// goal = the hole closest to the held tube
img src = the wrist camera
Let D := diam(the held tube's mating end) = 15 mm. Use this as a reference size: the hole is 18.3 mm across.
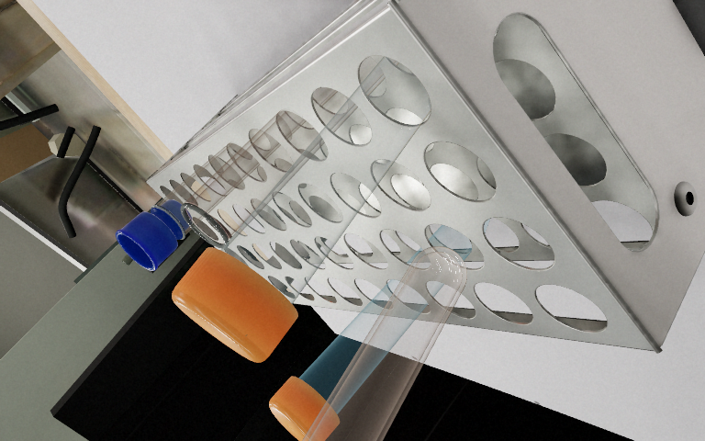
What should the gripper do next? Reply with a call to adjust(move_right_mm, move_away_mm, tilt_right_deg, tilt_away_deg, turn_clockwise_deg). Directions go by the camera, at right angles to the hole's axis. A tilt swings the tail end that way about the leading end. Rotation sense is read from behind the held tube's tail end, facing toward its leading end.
adjust(-0.1, 0.7, -3, 8, 0)
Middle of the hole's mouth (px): (453, 247)
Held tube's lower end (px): (450, 254)
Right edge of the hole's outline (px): (482, 266)
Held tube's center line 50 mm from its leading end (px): (357, 414)
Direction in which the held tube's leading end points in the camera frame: [0.50, -0.69, 0.52]
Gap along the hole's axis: 2.7 mm
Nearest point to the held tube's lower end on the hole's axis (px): (448, 254)
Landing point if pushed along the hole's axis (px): (454, 246)
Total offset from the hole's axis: 0.7 mm
